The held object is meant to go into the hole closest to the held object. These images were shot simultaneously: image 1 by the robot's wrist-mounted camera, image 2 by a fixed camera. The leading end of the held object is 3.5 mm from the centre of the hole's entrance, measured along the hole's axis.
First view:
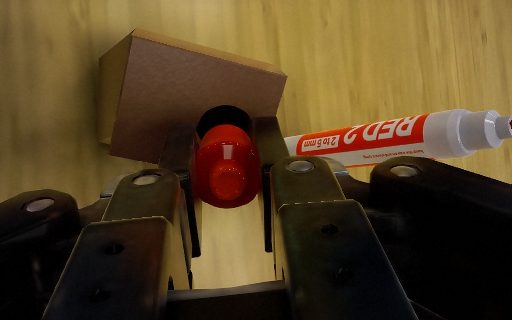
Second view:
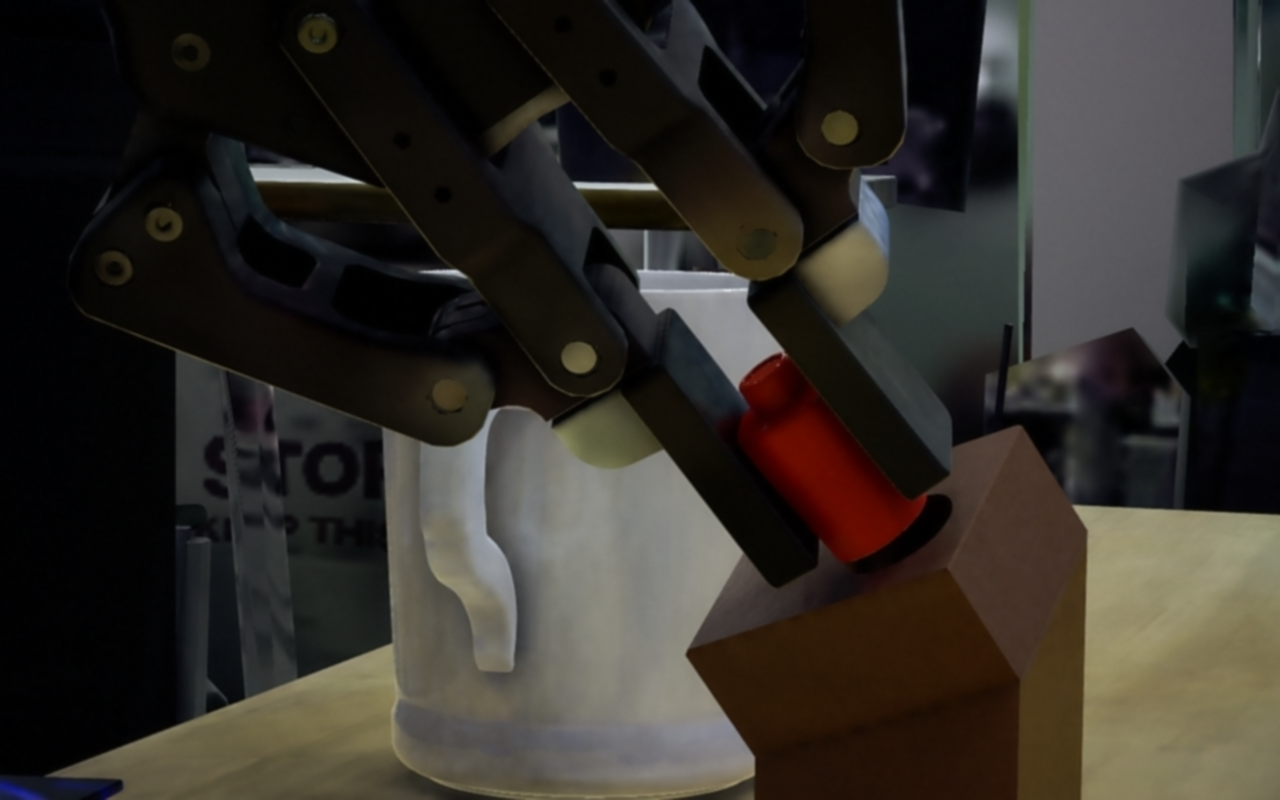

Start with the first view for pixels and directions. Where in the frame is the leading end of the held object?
(226, 149)
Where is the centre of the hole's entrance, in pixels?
(225, 133)
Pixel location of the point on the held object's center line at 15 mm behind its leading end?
(226, 165)
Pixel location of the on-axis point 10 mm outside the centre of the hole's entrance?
(229, 144)
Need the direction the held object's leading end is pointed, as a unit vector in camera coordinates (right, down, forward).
[-0.07, -0.32, 0.95]
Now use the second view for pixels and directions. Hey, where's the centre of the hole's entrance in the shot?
(897, 533)
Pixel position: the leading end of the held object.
(882, 527)
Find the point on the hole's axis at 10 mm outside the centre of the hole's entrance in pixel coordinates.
(861, 477)
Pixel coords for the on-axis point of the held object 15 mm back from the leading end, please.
(819, 444)
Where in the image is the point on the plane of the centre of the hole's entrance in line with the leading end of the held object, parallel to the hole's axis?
(894, 546)
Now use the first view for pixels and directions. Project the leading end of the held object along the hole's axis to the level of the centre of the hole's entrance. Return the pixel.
(225, 145)
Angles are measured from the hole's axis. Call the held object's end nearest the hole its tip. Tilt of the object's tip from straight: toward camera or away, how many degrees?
Away, 4°
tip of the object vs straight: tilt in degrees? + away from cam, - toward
+4°
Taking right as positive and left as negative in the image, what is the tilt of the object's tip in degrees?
4°
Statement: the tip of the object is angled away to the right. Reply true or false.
true
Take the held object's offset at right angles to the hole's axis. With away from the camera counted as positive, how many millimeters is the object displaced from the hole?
3.5 mm
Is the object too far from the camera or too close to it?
Too far from the camera, by 3.5 mm.
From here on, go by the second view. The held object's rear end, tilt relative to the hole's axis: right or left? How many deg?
4° left
